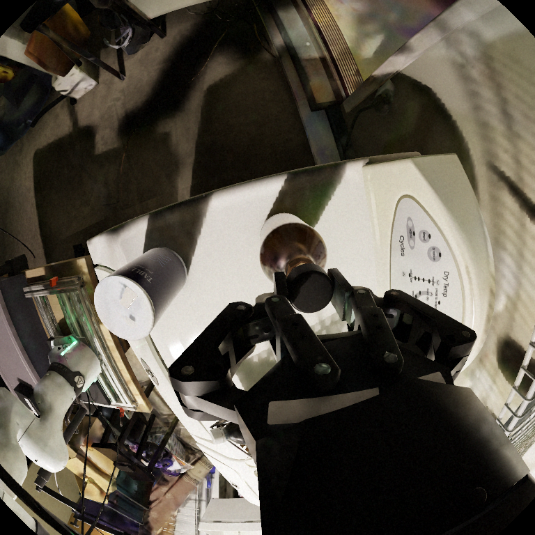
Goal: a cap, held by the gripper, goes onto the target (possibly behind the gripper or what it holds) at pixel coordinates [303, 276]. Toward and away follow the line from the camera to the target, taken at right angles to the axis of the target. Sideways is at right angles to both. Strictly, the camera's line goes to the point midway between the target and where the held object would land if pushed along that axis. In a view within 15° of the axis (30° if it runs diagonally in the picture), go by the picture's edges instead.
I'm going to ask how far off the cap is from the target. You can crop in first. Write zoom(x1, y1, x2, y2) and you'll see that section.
zoom(250, 210, 350, 310)
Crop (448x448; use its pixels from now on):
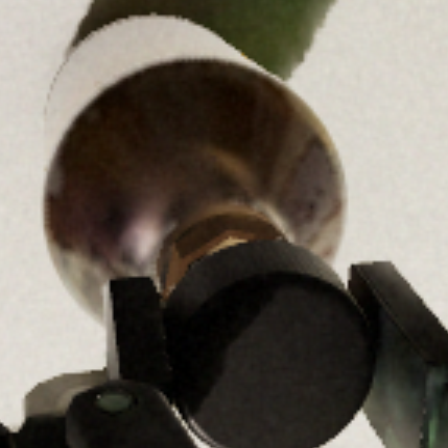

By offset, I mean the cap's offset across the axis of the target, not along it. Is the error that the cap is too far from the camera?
No

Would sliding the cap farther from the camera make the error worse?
No
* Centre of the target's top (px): [240, 297]
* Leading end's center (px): [257, 333]
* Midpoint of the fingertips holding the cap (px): [250, 321]
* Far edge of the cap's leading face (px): [294, 411]
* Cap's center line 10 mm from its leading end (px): [269, 359]
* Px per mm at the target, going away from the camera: 5.3
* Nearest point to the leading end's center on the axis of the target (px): [263, 346]
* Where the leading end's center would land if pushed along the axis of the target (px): [234, 285]
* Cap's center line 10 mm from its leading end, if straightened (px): [269, 358]
